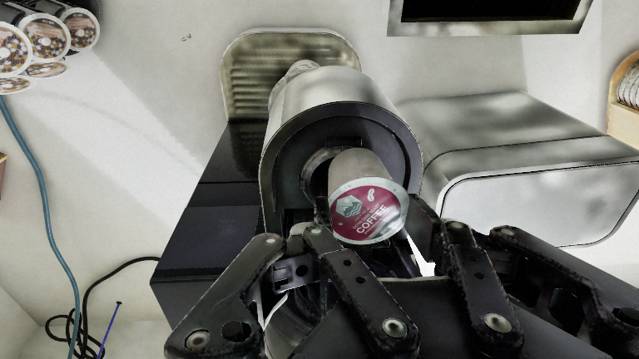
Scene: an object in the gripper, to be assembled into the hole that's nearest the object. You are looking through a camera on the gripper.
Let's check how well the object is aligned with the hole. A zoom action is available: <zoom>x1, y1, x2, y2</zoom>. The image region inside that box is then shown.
<zoom>270, 90, 440, 260</zoom>
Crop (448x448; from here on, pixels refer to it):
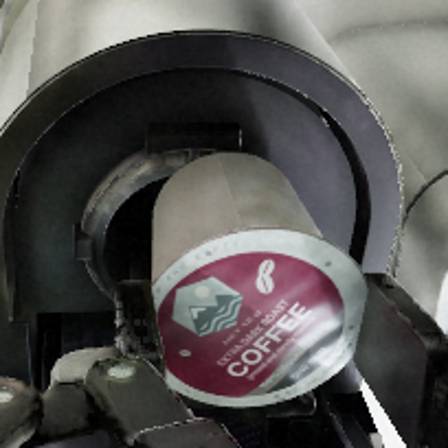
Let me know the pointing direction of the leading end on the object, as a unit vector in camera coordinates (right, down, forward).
[-0.05, -0.56, 0.83]
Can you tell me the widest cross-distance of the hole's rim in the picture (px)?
172 px
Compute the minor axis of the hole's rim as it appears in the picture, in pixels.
138 px
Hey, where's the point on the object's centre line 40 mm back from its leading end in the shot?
(250, 311)
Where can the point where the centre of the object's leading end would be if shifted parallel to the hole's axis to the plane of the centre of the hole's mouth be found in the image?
(223, 211)
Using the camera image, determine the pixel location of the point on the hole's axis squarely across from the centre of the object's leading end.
(189, 249)
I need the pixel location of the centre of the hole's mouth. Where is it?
(189, 247)
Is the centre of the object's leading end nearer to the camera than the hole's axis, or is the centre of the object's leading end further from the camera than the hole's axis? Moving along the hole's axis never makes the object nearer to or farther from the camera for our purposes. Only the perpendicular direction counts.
Nearer
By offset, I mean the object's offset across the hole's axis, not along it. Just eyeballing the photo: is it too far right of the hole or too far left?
It's too far right.
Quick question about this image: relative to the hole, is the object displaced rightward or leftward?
It's displaced rightward.
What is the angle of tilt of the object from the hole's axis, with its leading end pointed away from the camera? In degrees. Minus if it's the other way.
0
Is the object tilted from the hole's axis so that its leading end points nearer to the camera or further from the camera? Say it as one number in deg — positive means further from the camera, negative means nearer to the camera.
0
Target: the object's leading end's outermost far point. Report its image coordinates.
(236, 268)
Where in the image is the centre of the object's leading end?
(223, 213)
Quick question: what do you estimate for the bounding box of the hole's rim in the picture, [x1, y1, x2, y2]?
[105, 173, 273, 311]
